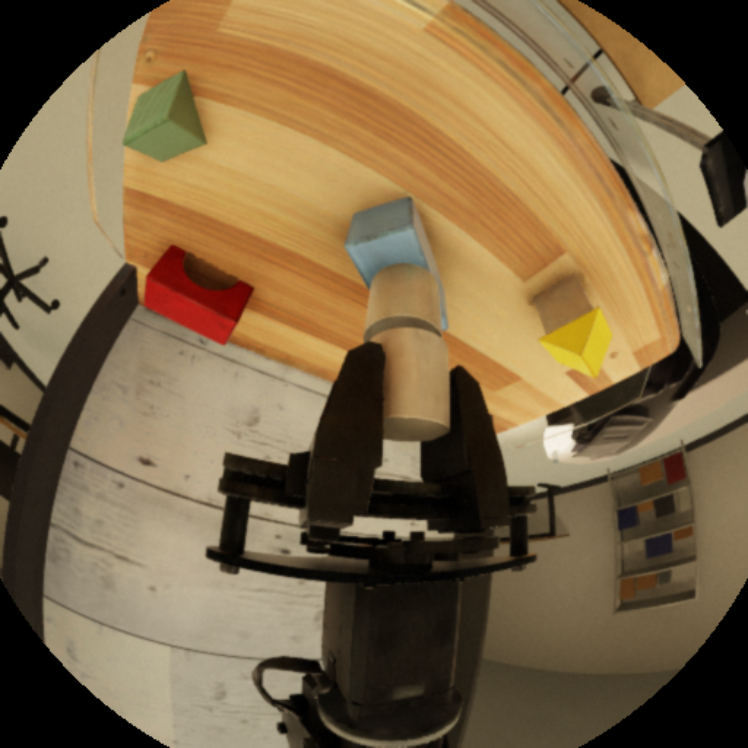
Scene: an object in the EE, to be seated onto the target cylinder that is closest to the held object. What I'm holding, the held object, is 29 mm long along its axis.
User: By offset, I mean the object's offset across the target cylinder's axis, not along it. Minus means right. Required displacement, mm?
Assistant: 1.8 mm
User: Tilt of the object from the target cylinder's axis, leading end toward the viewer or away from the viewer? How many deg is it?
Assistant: Toward, 6°
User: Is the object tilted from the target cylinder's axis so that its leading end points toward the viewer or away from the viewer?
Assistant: Toward
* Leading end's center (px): (407,350)
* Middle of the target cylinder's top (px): (402,343)
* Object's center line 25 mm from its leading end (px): (404,418)
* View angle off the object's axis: 59°
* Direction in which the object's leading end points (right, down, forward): [0.08, -0.89, 0.44]
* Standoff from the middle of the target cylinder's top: 3.2 mm
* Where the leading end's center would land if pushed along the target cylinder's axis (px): (407,342)
